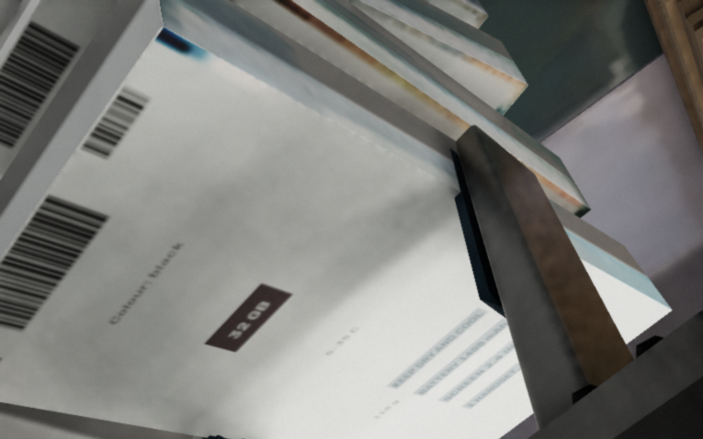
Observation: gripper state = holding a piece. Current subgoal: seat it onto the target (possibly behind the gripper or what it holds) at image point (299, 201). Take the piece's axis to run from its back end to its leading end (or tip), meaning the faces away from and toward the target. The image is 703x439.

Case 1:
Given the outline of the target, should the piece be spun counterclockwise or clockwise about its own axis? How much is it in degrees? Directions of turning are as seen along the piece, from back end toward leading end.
0°

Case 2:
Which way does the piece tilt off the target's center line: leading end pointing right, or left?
Left

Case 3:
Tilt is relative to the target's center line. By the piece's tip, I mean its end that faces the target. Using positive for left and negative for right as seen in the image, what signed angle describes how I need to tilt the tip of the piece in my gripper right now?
-5°

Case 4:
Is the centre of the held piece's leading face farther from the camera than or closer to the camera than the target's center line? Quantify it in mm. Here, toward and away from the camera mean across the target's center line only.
Farther, 4 mm

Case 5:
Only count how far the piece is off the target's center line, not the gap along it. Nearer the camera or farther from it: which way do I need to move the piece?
Nearer the camera.

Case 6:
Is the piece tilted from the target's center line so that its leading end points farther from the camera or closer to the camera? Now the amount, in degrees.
Closer, 1°
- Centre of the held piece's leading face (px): [333, 264]
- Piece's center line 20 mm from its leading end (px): [354, 327]
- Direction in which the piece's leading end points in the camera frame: [-0.27, -0.68, 0.68]
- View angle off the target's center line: 43°
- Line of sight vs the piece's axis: 50°
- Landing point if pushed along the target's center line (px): [320, 209]
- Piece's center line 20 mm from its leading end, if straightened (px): [347, 328]
